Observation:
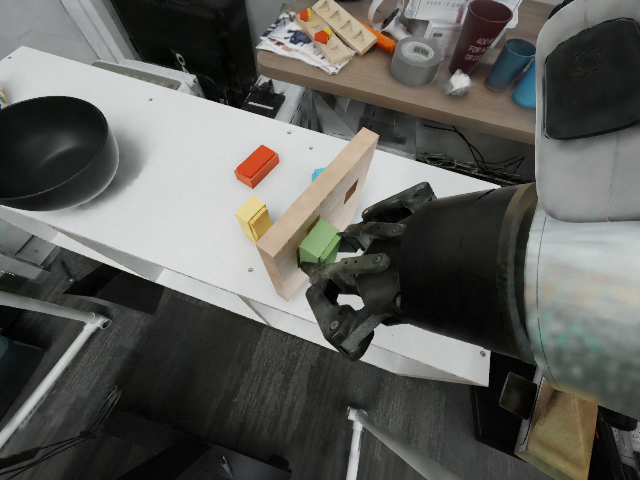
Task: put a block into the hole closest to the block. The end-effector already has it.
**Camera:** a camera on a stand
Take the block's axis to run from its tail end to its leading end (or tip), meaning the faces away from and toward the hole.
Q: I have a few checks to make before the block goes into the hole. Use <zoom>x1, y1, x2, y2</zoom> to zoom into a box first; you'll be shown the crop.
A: <zoom>270, 170, 370, 270</zoom>
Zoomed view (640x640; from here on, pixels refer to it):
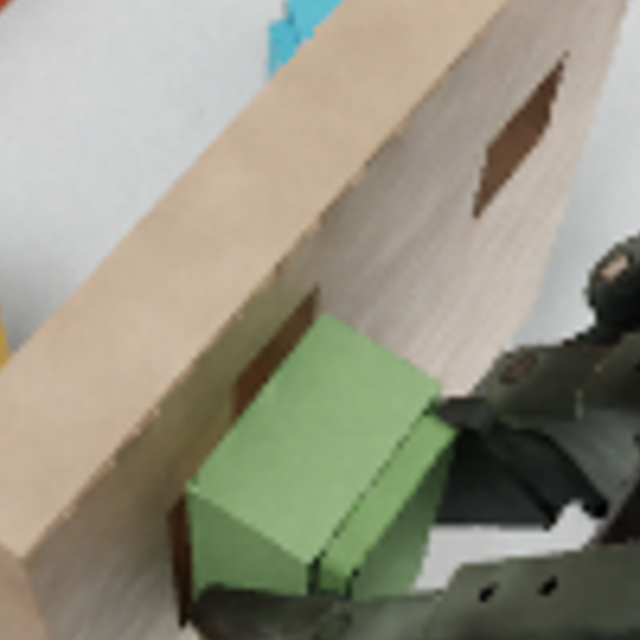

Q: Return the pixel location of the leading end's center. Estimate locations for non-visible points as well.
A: x=255, y=492

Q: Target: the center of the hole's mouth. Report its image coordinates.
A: x=242, y=474

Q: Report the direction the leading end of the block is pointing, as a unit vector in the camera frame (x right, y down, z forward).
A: [-0.83, -0.52, 0.21]

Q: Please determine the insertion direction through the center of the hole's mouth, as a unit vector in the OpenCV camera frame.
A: [-0.81, -0.55, 0.21]

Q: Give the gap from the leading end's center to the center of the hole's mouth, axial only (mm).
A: 1.7 mm

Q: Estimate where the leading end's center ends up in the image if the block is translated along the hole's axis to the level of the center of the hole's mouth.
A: x=246, y=486

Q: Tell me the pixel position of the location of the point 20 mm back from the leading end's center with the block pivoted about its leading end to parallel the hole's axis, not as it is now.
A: x=365, y=568

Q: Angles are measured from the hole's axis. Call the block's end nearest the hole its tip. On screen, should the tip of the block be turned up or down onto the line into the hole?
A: up

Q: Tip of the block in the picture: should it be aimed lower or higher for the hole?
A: higher

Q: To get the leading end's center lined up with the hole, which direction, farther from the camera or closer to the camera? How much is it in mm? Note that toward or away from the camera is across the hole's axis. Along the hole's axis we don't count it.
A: Can't tell exactly from this view: somewhere between 10.0 mm closer and 6.0 mm farther. A closer look or another angle would help.

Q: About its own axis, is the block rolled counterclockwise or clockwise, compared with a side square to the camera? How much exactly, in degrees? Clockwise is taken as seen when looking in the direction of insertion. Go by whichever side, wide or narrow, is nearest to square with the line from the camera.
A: clockwise, 20°
